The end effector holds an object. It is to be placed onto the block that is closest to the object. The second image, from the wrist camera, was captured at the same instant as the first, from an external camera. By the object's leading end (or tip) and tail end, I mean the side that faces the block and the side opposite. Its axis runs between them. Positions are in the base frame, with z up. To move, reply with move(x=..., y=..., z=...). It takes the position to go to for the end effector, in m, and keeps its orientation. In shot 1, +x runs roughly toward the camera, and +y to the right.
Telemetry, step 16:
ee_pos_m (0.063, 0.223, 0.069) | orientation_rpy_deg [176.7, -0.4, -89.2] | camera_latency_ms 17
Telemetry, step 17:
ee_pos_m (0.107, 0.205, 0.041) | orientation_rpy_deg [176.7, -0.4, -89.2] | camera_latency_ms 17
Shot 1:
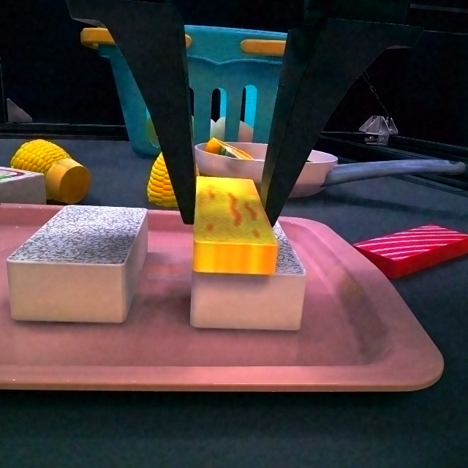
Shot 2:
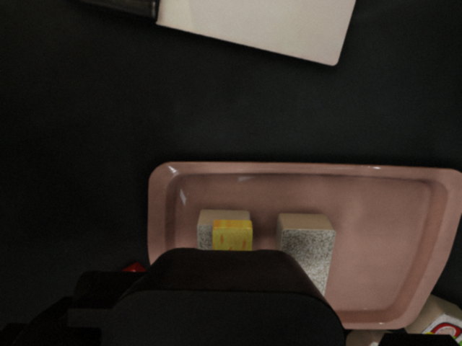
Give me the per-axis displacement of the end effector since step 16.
(0.044, -0.018, -0.028)
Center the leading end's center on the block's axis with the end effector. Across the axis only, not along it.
move(x=0.105, y=0.211, z=0.041)
